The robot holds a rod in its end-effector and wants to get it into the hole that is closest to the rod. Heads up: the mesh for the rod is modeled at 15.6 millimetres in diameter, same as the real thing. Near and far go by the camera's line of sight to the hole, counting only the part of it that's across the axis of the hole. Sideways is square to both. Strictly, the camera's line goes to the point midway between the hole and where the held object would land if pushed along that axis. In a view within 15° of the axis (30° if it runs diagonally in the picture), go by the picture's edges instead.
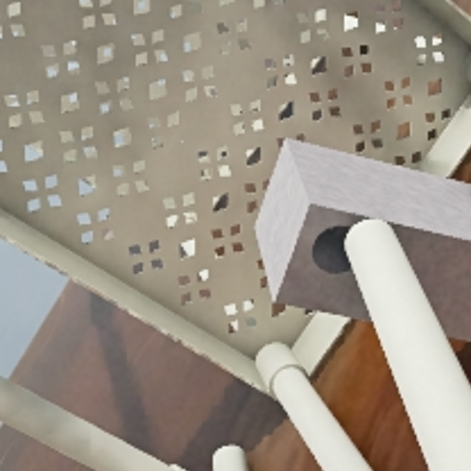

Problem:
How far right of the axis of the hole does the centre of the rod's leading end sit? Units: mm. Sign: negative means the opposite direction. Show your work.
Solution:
Leading end at (370, 241), hole at (338, 249)
Gap along the axis ≈ 6.7 mm
Pushed straight in, it lands at (365, 231)
Its miss has a component of 31.8 px right
Scale that way ≈ 3.24 px/mm
Offset = 31.8 / 3.24 = 9.8 mm
So: 9.8

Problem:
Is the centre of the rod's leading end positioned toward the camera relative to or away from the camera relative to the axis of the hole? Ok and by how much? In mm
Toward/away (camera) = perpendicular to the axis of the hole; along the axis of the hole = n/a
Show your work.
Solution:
Leading end at (370, 241), hole at (338, 249)
Gap along the axis ≈ 6.7 mm
Pushed straight in, it lands at (365, 231)
Its miss has a component of 5.9 px toward the camera
Scale that way ≈ 2.81 px/mm
Offset = 5.9 / 2.81 = 2.1 mm
So: Toward, 2.1 mm

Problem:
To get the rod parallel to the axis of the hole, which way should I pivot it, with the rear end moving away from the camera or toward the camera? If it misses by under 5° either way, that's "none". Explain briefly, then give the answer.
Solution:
Leading end at (370, 241)
50 mm back along its center line: (410, 333)
If it were straight, that would be at (413, 335)
The difference has a component of 2.8 px toward the camera
At about 3.24 px/mm, that's 2.8 / 3.24 = 0.9 mm
Its rear end leans asin(0.9 / 50) = 1° that way, so its leading end points away from the camera
So: none

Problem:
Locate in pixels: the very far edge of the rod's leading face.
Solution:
(378, 262)

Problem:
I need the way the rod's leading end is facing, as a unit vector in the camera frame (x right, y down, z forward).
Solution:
[-0.17, -0.32, 0.93]
